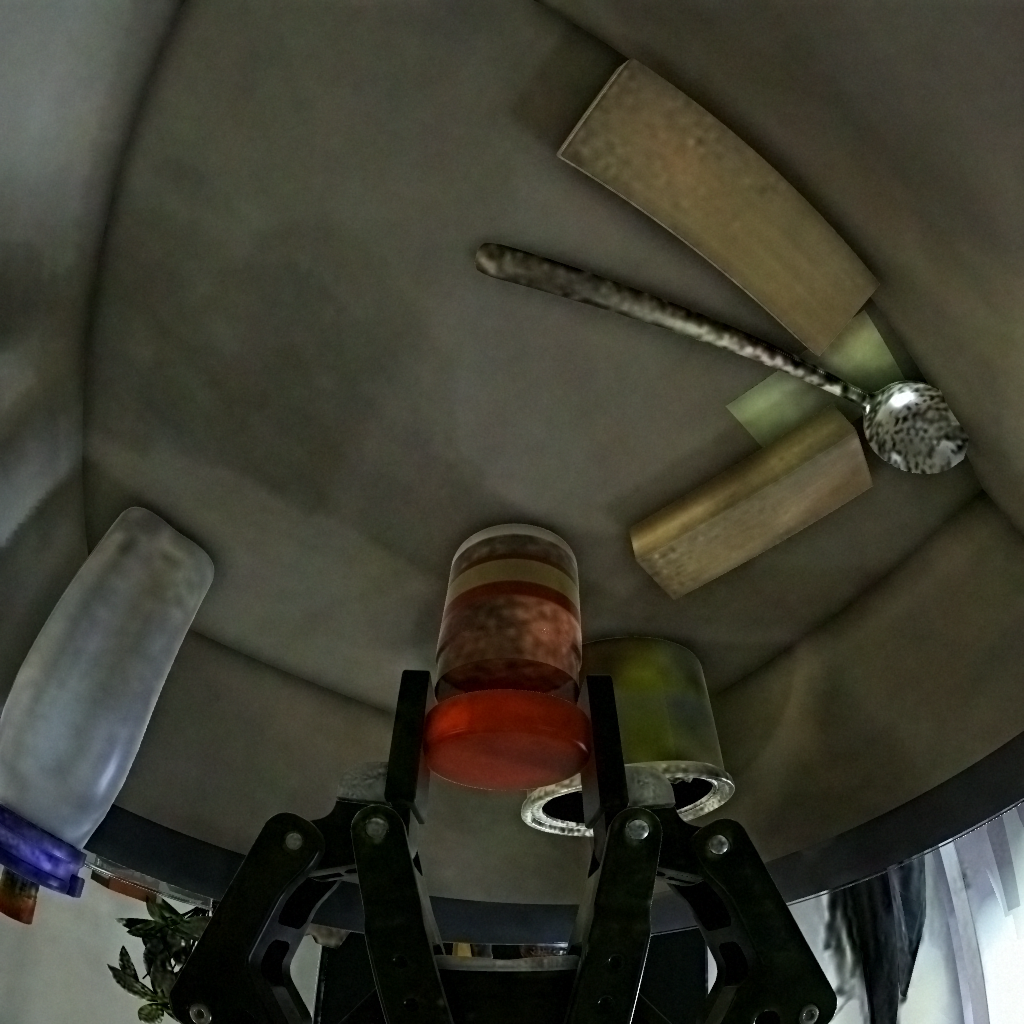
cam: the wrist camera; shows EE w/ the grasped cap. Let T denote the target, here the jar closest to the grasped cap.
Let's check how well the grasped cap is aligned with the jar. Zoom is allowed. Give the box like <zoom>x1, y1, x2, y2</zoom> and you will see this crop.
<zoom>380, 560, 630, 810</zoom>
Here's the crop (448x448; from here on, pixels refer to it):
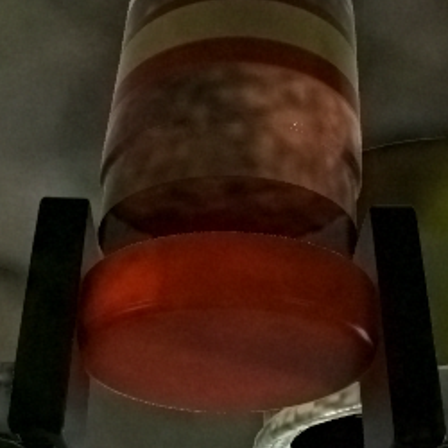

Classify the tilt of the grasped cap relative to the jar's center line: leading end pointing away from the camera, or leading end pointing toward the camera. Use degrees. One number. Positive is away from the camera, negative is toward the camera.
1

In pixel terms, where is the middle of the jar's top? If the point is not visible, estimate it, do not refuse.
(226, 245)

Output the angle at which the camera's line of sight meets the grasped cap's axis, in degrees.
64

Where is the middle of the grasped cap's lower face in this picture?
(227, 303)

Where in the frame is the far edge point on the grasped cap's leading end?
(226, 359)

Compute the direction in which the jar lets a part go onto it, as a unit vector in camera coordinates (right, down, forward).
[0.01, -0.65, 0.76]

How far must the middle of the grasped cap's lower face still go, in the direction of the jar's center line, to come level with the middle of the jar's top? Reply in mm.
10.2 mm

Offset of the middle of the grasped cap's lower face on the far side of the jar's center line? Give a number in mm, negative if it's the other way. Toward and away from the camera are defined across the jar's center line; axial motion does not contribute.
-0.5

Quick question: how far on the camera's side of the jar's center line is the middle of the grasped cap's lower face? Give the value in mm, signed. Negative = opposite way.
0.5

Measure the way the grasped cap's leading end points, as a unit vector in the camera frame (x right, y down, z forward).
[0.01, -0.63, 0.77]

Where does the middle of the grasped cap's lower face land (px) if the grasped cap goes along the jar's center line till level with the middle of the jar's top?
(228, 243)

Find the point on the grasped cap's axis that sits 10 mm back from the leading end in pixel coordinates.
(226, 365)

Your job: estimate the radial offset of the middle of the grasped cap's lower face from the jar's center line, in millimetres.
0.6
